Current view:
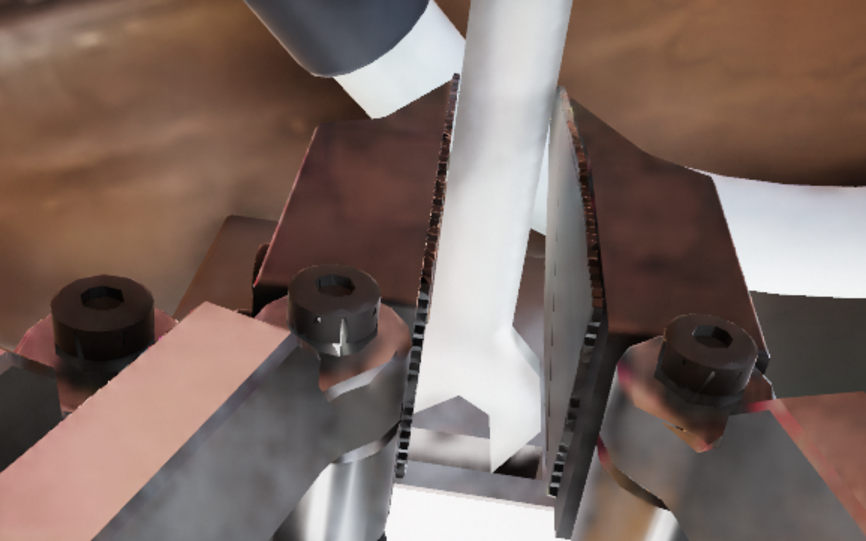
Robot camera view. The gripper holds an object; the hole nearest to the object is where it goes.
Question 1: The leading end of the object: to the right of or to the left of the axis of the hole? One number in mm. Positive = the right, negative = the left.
0
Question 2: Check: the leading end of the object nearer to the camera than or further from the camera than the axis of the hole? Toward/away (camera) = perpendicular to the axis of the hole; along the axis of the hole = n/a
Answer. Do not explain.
nearer
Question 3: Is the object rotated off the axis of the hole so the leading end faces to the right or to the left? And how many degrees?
left, 1°
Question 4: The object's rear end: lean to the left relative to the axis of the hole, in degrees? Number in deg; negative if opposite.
-1
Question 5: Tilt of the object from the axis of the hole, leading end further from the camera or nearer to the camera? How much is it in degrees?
further, 1°
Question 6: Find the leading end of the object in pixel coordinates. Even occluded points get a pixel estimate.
[446, 458]
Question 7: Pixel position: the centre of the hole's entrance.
[448, 449]
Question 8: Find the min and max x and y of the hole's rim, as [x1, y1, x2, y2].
[351, 419, 542, 480]
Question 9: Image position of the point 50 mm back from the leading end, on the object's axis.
[498, 158]
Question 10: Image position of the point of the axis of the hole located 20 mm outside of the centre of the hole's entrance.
[466, 343]
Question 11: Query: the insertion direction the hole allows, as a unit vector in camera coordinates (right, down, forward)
[-0.11, 0.83, 0.54]
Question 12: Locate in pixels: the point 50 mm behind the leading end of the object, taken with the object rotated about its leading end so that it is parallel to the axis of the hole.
[495, 154]
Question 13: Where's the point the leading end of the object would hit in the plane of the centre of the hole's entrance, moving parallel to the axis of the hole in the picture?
[445, 466]
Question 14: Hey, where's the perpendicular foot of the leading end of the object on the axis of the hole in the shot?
[450, 441]
